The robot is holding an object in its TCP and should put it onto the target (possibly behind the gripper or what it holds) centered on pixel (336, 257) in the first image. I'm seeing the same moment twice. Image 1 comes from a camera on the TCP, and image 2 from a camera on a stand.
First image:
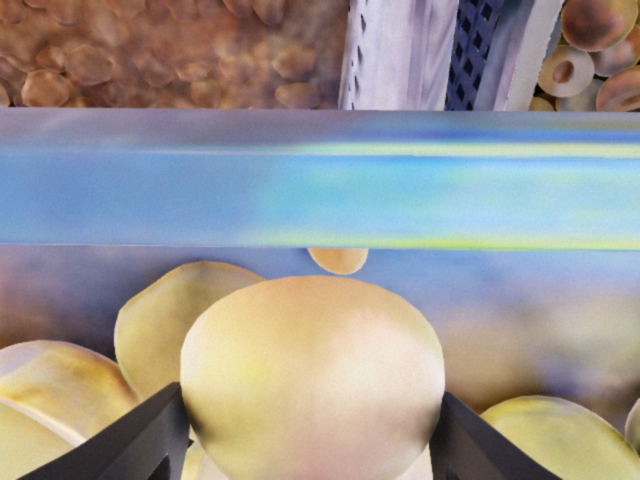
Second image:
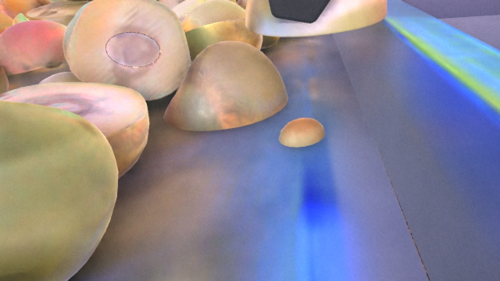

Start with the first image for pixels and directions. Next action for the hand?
Move the object 5.5 mm right and 3.8 mm farther from the camera. Then guide it straight on.
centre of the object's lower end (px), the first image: (313, 371)
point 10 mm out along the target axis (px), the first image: (337, 280)
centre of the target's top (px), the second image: (302, 120)
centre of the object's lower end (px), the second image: (311, 18)
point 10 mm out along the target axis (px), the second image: (302, 102)
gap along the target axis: 44.9 mm
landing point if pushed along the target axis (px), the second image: (309, 115)
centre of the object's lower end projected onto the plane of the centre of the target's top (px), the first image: (317, 247)
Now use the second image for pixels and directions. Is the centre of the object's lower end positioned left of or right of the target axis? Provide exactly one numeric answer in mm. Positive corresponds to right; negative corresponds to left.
3.5
